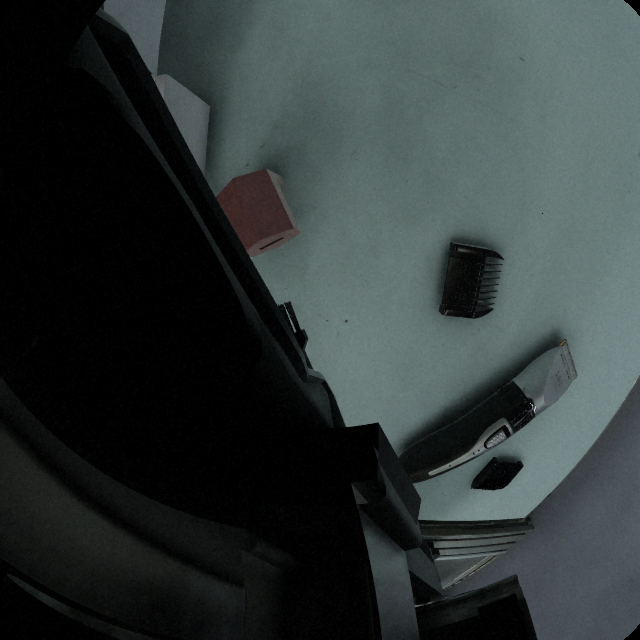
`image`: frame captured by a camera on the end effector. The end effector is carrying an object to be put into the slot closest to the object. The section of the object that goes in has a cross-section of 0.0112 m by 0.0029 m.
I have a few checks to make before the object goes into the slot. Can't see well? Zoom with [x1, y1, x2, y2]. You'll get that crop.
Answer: [170, 180, 300, 310]
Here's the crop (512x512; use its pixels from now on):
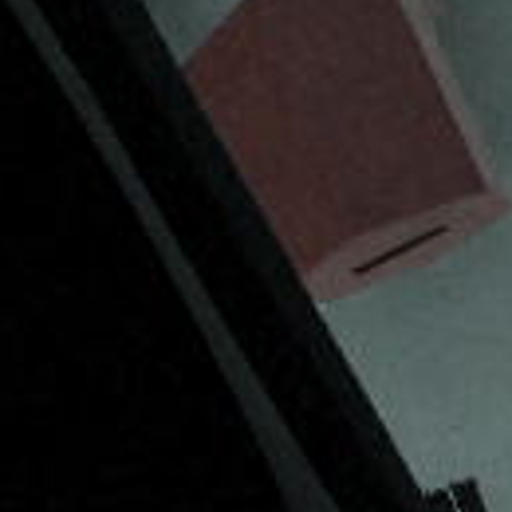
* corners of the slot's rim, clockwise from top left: (347, 272), (441, 224), (450, 229), (359, 275)
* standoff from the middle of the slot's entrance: 28.4 mm
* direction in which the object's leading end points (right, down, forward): [-0.39, -0.92, 0.01]

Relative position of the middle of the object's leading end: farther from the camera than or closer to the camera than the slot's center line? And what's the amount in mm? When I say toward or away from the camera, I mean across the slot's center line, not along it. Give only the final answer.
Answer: 22.4 mm closer

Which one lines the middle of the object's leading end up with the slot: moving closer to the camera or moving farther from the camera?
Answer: farther

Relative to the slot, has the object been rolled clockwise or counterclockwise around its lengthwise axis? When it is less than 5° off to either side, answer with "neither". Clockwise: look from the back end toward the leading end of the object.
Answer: counterclockwise
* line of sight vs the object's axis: 84°
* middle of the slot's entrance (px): (399, 250)
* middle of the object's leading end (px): (421, 493)

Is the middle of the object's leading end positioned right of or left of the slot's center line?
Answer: left

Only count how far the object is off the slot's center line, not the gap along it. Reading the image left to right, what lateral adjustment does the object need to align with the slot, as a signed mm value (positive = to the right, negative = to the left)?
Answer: +8.5 mm

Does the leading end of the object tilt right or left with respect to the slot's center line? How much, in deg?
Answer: 1° right

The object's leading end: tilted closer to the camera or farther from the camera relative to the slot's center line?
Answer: farther

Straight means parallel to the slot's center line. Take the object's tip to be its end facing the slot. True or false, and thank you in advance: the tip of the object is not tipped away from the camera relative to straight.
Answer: False
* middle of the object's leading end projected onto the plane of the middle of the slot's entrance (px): (309, 239)
